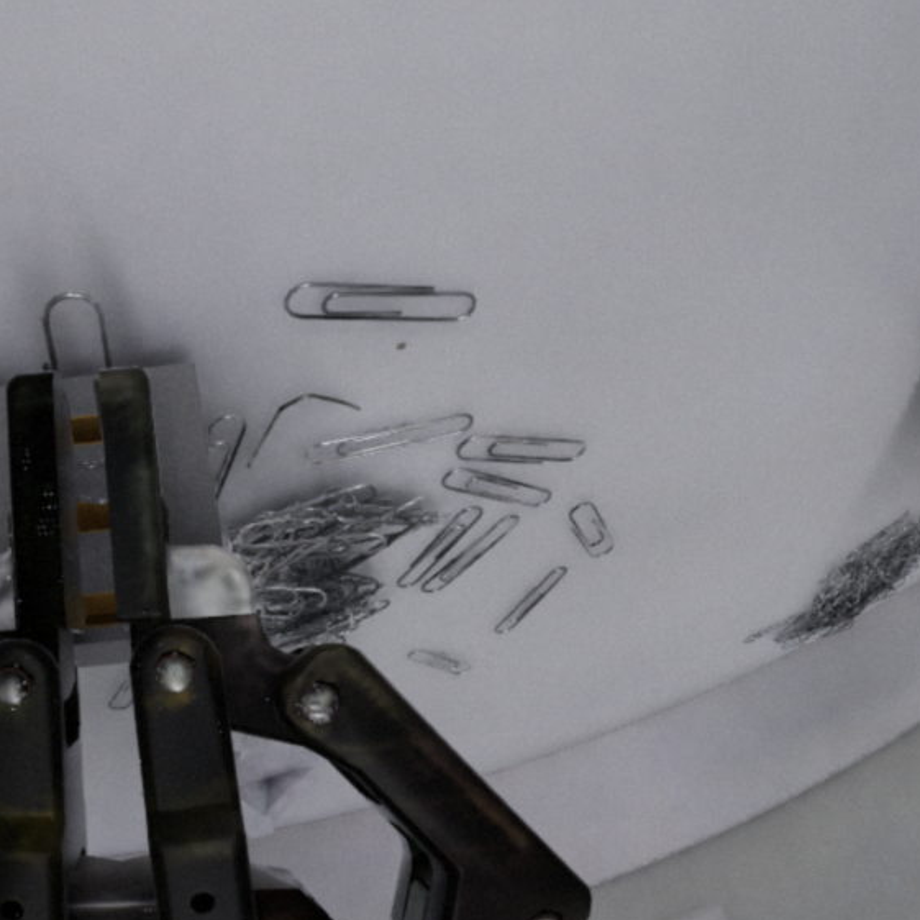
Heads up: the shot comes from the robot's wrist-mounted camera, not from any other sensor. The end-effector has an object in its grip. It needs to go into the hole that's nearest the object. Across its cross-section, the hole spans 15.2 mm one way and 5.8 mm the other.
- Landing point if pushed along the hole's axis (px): (110, 527)
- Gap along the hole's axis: 12.9 mm
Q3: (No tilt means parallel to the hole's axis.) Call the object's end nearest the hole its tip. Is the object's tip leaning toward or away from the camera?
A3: It's leaning toward the camera.
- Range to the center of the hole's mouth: 16.9 cm
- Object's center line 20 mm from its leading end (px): (89, 430)
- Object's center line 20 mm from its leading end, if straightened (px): (89, 458)
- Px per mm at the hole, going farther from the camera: 4.8
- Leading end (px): (103, 503)
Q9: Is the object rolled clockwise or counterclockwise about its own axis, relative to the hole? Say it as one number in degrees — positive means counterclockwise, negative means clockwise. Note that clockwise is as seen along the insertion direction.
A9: -1
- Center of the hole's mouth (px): (106, 514)
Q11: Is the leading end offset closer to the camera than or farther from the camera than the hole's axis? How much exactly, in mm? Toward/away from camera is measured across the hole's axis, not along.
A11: 2.7 mm closer
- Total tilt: 15 degrees
